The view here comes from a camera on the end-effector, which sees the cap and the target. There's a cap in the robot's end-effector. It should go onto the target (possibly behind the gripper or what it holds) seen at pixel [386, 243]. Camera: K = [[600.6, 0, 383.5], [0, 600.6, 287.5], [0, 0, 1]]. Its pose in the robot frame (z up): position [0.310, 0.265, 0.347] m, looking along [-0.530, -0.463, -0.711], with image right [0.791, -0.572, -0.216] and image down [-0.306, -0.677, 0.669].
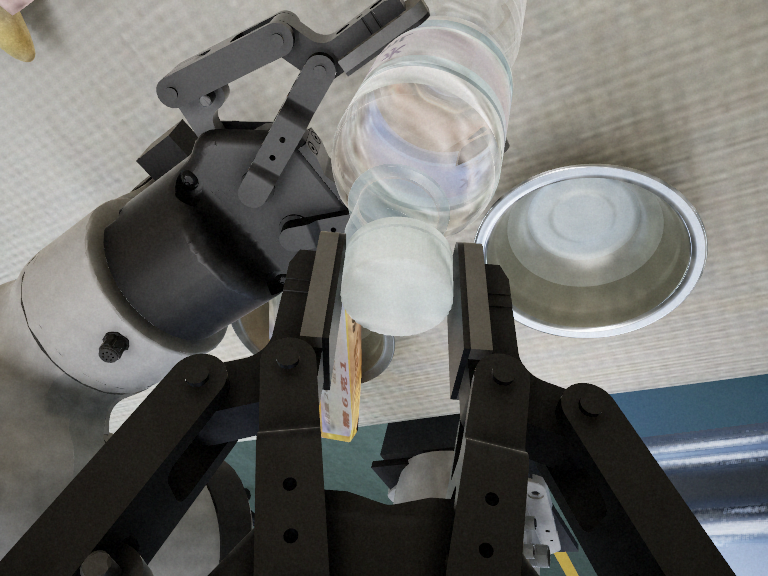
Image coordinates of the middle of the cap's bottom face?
(398, 259)
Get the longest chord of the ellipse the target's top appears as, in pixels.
88 px
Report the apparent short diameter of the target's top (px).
66 px
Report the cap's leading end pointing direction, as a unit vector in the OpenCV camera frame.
[0.06, -0.70, 0.71]
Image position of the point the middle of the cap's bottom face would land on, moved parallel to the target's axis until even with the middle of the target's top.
(400, 252)
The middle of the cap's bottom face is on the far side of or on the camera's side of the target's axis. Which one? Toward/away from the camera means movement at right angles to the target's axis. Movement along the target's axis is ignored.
far side
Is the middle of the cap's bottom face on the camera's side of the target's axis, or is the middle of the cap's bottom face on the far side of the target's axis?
far side
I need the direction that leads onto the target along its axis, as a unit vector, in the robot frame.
[0.00, 0.00, -1.00]
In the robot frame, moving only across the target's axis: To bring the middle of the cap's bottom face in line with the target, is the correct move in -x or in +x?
-x
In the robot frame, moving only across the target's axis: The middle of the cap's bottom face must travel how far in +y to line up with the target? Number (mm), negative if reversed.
4.3
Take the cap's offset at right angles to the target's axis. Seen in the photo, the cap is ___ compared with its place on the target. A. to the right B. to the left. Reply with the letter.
A
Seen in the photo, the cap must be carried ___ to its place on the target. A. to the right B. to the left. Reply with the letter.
B
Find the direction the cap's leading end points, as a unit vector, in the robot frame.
[-0.11, 0.11, -0.99]
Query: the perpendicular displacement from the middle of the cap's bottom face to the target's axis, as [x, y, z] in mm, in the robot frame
[-2.1, 4.3, 0.0]
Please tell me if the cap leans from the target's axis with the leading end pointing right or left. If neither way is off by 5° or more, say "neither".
left
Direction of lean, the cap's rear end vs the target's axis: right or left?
right
